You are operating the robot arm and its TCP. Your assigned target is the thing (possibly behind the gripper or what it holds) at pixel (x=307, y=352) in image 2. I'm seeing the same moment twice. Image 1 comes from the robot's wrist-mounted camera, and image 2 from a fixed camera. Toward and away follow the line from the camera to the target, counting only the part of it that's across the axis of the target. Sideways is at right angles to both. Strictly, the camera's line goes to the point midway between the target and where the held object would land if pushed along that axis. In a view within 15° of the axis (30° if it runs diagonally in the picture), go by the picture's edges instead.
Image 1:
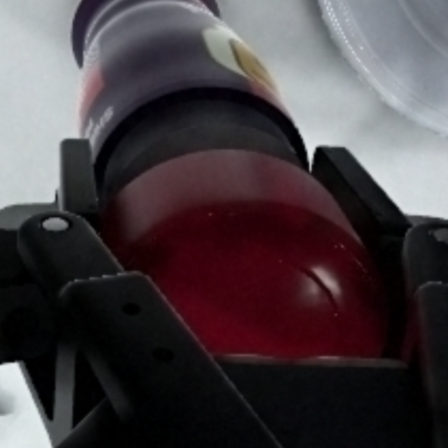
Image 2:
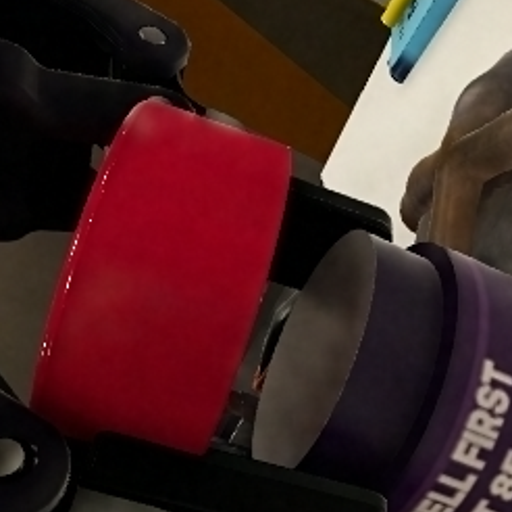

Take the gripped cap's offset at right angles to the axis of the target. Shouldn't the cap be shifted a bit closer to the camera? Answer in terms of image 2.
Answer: No

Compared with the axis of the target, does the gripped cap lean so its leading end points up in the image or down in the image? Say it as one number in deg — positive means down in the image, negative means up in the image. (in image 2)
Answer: -5

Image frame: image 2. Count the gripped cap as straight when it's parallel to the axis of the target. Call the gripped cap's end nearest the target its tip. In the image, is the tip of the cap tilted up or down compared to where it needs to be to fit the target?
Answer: up

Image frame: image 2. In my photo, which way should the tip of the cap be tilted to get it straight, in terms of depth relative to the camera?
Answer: Away from the camera

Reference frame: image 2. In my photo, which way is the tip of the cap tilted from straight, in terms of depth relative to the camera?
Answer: Toward the camera

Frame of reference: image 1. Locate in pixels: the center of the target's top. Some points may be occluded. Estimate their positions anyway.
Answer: (209, 215)

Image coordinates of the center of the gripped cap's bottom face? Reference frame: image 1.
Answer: (216, 269)

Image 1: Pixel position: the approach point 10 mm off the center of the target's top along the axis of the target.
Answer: (219, 243)

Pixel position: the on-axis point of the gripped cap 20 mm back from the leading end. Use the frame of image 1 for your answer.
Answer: (238, 334)

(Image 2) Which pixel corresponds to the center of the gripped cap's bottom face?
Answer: (232, 313)

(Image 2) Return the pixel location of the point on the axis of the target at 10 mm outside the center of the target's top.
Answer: (249, 328)

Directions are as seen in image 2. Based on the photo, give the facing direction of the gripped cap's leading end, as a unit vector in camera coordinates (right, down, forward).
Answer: [0.93, 0.30, 0.21]

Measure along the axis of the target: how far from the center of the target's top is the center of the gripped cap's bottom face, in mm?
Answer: 14 mm

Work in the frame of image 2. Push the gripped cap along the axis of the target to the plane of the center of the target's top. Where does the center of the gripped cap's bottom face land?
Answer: (315, 347)

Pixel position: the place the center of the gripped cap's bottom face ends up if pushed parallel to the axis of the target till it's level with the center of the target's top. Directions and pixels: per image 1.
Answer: (202, 227)

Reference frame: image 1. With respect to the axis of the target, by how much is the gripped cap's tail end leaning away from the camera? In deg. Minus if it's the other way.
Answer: -5

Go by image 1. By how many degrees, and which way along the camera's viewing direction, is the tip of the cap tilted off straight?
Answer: 5° away from the camera
